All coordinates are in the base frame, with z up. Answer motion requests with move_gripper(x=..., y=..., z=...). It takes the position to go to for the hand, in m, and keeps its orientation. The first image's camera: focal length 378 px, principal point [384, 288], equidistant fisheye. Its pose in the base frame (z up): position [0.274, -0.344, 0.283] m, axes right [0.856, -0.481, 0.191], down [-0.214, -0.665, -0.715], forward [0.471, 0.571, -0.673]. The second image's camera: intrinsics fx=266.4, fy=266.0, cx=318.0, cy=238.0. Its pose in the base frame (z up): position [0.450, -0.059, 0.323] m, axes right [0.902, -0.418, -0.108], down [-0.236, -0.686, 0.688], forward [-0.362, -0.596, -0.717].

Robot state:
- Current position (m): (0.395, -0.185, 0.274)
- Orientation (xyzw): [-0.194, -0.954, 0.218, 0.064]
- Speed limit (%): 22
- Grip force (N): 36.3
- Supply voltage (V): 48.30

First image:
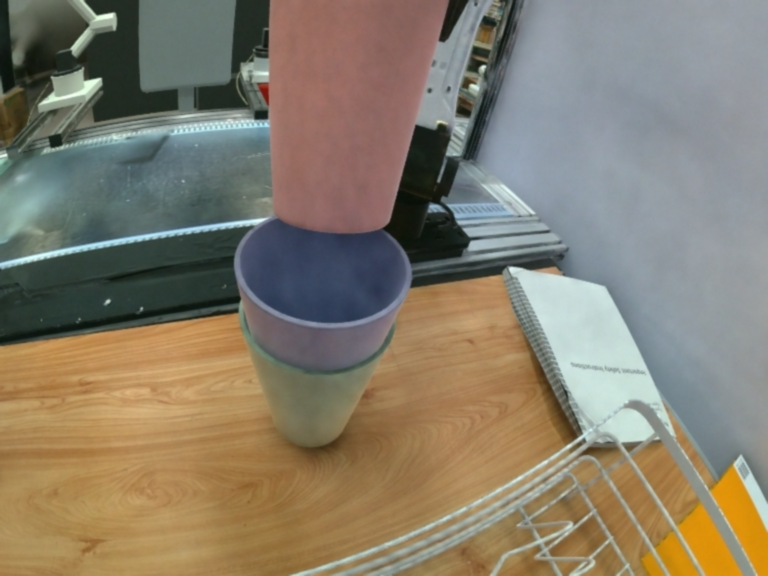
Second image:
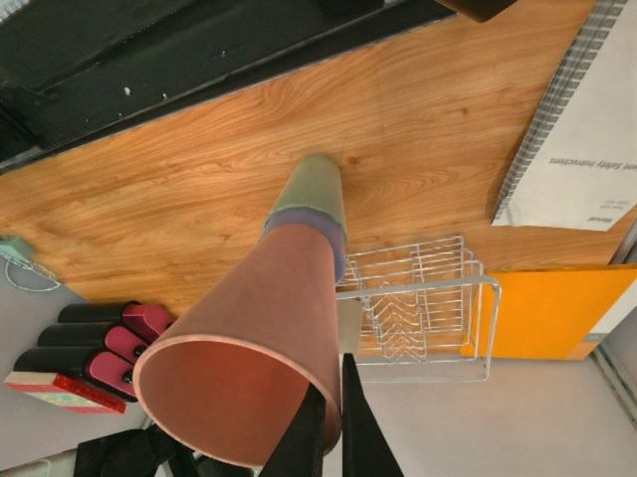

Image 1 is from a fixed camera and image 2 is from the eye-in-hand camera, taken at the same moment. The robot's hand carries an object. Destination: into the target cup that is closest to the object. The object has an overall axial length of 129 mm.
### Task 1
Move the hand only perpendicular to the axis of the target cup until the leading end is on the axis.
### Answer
move_gripper(x=0.383, y=-0.207, z=0.274)

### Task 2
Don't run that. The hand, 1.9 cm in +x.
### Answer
move_gripper(x=0.414, y=-0.185, z=0.274)
